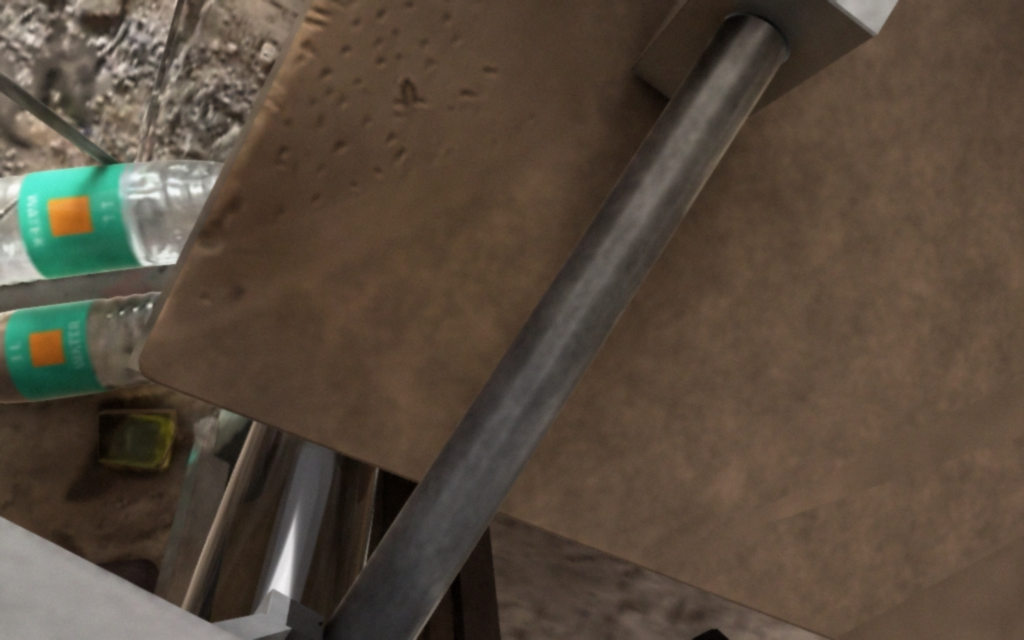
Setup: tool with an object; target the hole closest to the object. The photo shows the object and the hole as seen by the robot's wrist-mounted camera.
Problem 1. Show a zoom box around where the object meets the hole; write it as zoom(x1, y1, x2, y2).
zoom(560, 0, 850, 290)
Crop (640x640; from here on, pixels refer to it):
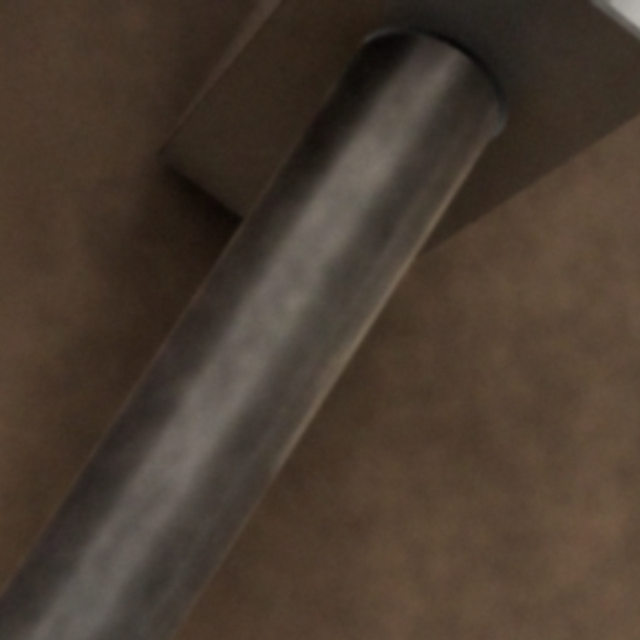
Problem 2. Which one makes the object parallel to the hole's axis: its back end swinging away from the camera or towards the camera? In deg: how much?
away, 1°
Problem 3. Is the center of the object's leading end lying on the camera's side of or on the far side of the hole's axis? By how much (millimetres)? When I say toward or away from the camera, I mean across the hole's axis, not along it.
camera's side, 3.7 mm
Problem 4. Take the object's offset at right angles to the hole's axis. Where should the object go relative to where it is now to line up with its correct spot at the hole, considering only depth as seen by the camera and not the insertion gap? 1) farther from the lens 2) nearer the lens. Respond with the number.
1
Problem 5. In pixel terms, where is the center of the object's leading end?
(424, 92)
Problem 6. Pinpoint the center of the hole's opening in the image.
(429, 89)
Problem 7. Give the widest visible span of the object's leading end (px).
161 px
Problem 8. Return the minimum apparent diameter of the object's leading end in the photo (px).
105 px
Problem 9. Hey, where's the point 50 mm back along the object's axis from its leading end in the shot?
(219, 408)
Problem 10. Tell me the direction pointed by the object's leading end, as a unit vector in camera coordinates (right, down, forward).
[0.55, -0.83, 0.12]
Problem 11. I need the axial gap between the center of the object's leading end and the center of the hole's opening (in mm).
3.2 mm
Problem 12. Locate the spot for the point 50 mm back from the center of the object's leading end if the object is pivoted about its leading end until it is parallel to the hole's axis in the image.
(220, 413)
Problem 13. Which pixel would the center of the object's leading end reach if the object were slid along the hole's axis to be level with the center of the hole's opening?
(437, 72)
